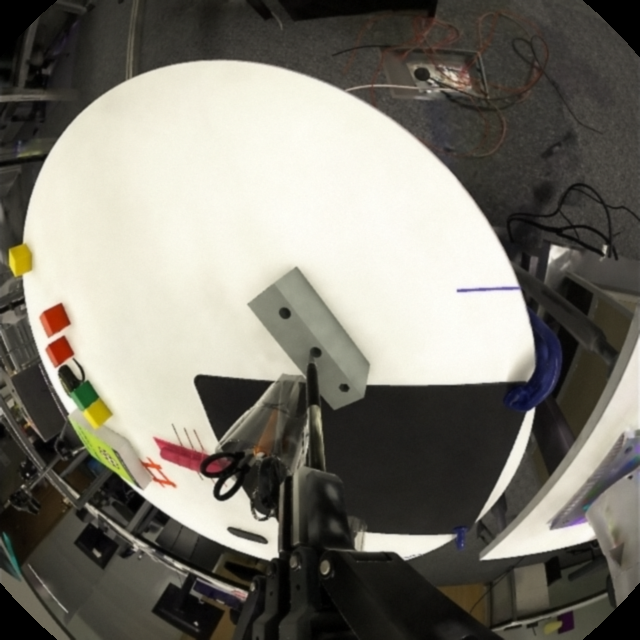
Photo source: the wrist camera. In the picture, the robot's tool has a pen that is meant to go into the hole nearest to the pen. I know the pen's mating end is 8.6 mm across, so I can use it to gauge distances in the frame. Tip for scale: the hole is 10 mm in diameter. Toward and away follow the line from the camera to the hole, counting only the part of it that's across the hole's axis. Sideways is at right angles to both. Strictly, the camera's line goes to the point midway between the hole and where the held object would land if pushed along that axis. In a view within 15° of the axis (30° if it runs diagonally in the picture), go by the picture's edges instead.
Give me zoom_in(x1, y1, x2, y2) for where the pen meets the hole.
zoom_in(260, 310, 360, 410)
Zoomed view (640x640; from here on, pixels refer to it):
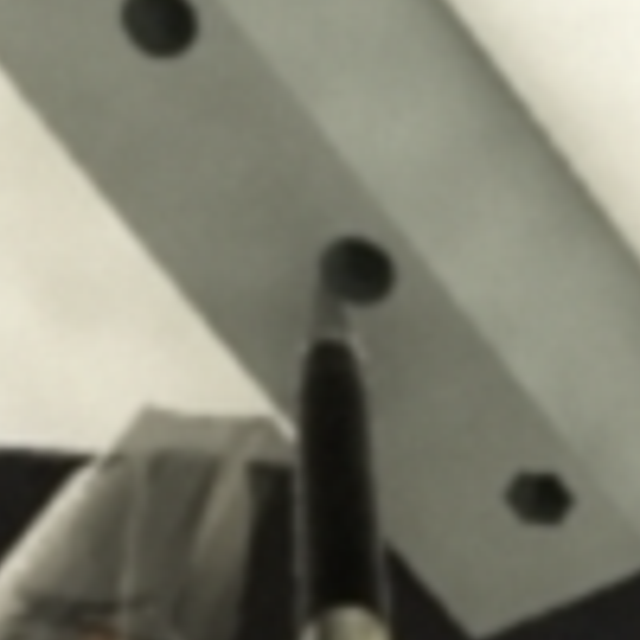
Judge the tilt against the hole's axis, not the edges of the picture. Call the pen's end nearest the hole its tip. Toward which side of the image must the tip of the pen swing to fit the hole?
Right
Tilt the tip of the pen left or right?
Right
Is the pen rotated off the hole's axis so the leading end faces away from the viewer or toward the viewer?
Away
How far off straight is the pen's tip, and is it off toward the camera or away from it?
8.0°, away from the camera
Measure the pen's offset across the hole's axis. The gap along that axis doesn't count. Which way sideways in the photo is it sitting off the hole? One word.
left
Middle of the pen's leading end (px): (326, 278)
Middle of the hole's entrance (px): (356, 271)
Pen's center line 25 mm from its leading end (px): (332, 388)
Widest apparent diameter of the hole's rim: 78 px
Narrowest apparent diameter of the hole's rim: 64 px
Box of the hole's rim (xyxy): [319, 237, 395, 305]
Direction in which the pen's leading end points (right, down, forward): [-0.05, -0.40, 0.91]
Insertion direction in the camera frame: [0.25, -0.40, 0.88]
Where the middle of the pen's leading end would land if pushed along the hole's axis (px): (332, 268)
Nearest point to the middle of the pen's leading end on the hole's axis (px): (351, 281)
